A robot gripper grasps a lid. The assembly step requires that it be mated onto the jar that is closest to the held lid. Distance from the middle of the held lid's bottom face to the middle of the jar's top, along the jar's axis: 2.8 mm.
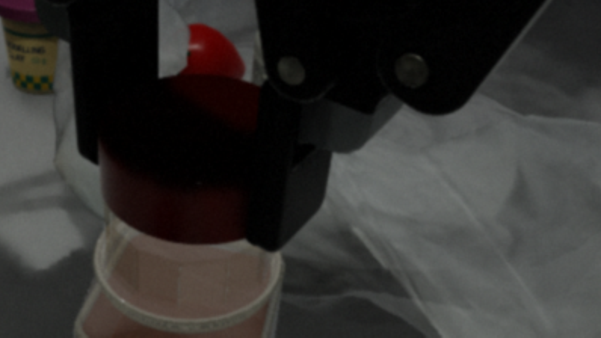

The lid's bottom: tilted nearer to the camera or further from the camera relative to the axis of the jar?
Further

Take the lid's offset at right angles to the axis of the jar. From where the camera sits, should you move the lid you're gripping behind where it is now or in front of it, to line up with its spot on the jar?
In front

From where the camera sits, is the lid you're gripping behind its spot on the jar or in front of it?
Behind

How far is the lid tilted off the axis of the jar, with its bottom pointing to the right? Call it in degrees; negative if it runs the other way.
1

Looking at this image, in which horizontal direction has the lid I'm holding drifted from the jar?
To the right.
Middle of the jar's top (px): (190, 206)
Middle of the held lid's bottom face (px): (199, 176)
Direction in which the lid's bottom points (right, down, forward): [-0.05, 0.84, 0.55]
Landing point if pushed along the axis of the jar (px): (198, 186)
